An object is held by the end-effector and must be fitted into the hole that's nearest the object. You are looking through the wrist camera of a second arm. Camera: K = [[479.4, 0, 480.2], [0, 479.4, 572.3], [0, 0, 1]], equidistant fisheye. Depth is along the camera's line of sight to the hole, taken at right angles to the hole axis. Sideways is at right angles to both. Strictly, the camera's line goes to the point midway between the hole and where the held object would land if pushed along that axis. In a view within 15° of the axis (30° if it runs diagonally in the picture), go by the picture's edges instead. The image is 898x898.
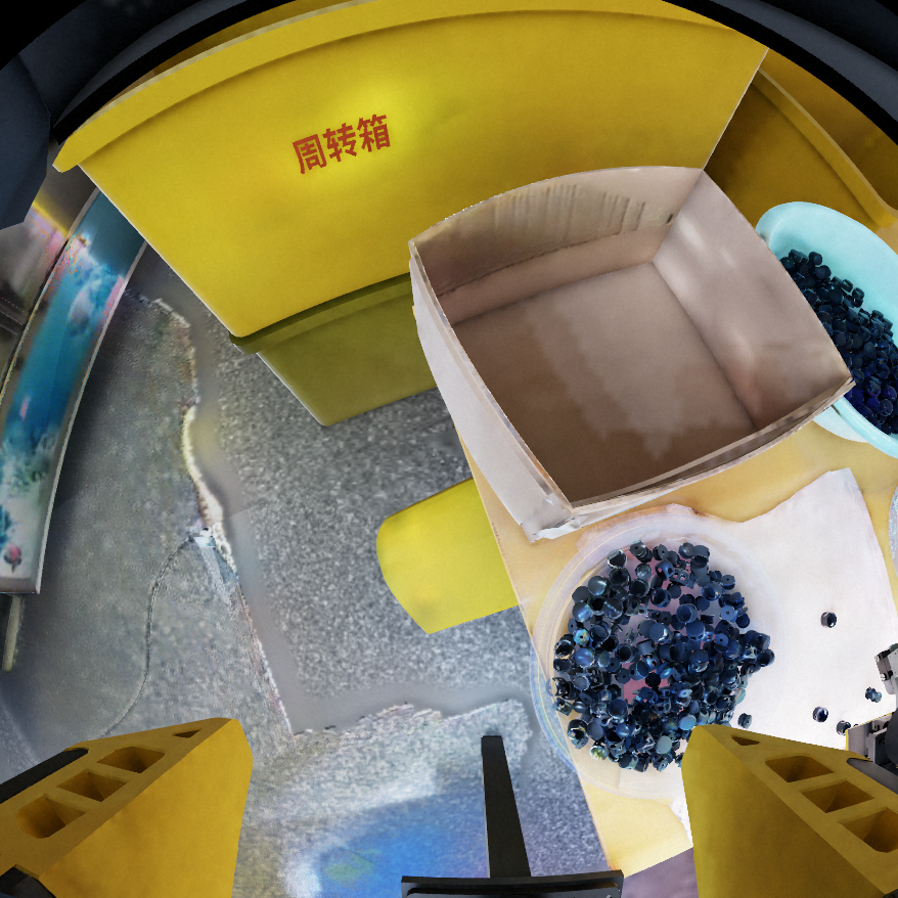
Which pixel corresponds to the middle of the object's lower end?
(855, 729)

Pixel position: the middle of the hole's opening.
(846, 729)

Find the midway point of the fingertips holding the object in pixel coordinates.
(856, 730)

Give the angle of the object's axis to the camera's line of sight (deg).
42

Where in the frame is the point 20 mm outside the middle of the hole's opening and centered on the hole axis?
(858, 733)

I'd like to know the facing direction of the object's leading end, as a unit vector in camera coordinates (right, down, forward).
[0.11, 0.02, 0.99]

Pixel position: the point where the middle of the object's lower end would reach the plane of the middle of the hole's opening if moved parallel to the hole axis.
(846, 726)

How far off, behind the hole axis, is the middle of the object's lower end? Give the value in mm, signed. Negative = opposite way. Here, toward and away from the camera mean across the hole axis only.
-2

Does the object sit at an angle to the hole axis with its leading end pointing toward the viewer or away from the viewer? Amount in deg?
Unclear from this view: probably between 6° toward and 24° away. A closer look or another angle would help.

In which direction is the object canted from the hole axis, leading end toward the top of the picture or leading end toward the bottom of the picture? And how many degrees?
Can't tell exactly from this view: somewhere between 18° up and 12° down. I'd look again from closer, or from another side.

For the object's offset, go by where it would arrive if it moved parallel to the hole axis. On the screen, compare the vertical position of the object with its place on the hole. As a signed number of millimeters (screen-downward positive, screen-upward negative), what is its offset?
-3 mm

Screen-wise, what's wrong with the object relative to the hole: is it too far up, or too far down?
It's too far up on the screen.
